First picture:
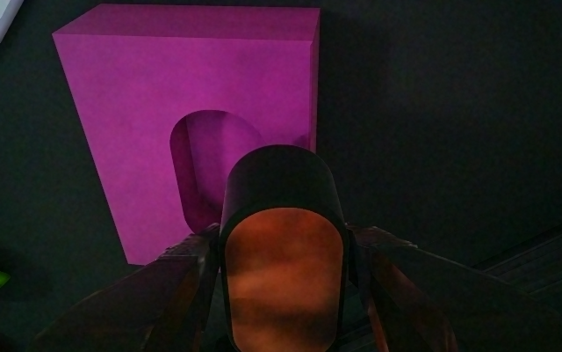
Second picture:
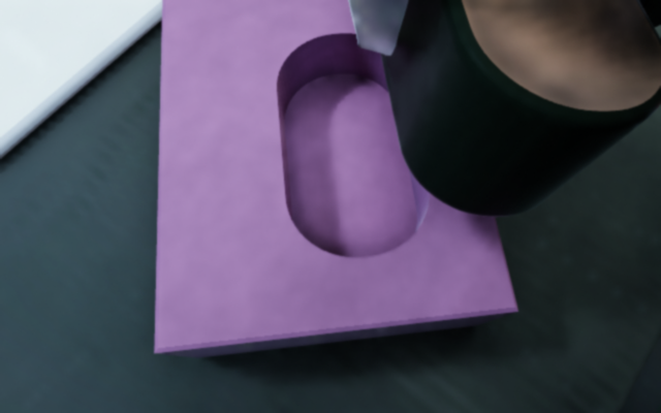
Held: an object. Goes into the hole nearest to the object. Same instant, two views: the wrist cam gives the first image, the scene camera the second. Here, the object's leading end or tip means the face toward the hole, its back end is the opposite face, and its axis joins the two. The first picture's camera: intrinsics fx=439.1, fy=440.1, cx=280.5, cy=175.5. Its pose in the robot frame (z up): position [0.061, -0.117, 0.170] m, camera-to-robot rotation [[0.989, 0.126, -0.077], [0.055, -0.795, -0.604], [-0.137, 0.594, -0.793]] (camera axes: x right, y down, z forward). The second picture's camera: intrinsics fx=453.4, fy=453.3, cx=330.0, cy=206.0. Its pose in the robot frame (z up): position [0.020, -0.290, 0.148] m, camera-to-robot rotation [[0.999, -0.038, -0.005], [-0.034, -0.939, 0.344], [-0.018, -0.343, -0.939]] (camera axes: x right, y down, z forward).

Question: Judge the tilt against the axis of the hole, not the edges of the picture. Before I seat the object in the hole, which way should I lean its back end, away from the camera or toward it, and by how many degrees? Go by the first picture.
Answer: Away from the camera, by 8 degrees.
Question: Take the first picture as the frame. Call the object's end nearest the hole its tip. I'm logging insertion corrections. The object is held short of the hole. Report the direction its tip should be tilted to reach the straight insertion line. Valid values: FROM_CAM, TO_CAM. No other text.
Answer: TO_CAM
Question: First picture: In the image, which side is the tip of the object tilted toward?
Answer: Left
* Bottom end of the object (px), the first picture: x=280, y=226
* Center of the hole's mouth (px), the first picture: x=223, y=187
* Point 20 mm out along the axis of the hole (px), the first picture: x=209, y=221
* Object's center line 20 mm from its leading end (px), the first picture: x=282, y=264
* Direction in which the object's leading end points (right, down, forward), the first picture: [-0.04, -0.52, 0.85]
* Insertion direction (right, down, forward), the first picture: [0.14, -0.59, 0.79]
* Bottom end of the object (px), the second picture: x=458, y=89
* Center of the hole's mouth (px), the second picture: x=349, y=134
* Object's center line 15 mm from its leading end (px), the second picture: x=487, y=42
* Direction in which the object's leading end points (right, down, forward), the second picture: [-0.15, 0.44, 0.89]
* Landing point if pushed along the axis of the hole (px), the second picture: x=442, y=128
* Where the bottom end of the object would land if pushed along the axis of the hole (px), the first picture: x=287, y=194
